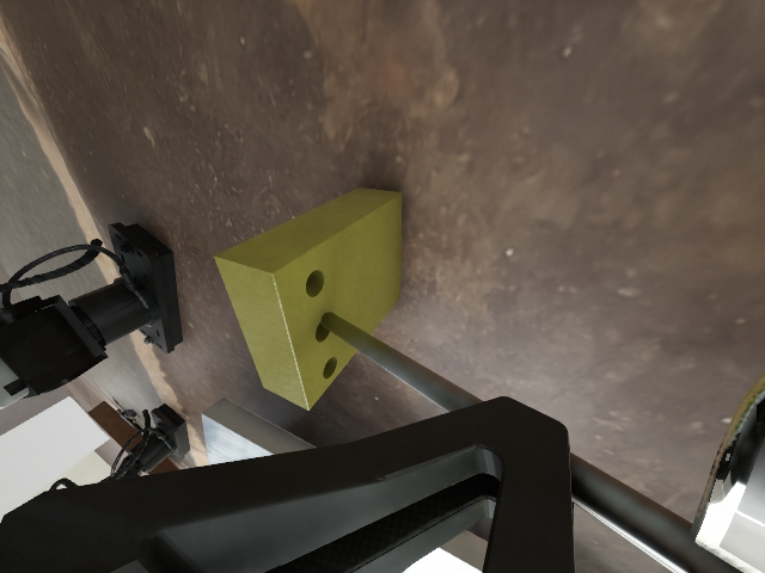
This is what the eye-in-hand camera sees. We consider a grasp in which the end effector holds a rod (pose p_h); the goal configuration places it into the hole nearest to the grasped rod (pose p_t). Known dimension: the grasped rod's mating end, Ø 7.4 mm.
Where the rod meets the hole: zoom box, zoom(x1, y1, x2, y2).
zoom(290, 260, 410, 380)
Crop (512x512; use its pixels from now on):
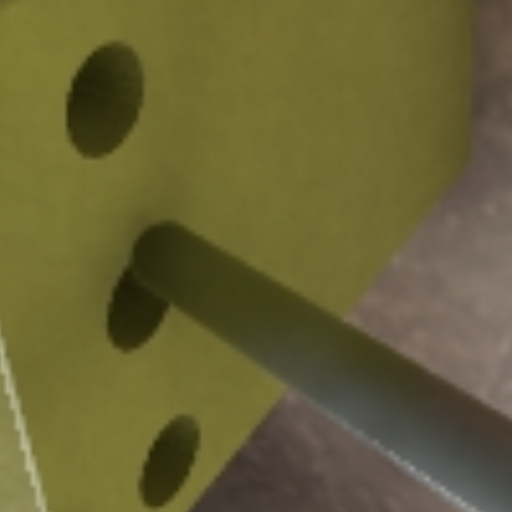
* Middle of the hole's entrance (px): (141, 299)
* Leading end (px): (158, 252)
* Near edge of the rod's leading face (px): (130, 239)
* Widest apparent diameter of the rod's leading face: 72 px
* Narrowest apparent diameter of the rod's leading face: 60 px
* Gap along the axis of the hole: 1 mm
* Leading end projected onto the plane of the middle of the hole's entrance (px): (147, 248)
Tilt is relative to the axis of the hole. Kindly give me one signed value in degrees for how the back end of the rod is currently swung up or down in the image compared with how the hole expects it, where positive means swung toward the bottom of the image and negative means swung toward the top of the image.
+7.6°
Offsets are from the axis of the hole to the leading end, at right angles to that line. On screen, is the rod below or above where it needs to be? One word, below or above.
above
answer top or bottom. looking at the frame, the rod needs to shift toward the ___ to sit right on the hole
bottom
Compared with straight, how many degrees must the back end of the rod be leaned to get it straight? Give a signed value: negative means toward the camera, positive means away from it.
+27.0°
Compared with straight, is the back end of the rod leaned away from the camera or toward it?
Toward the camera
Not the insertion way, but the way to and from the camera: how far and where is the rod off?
3 mm too close to the camera
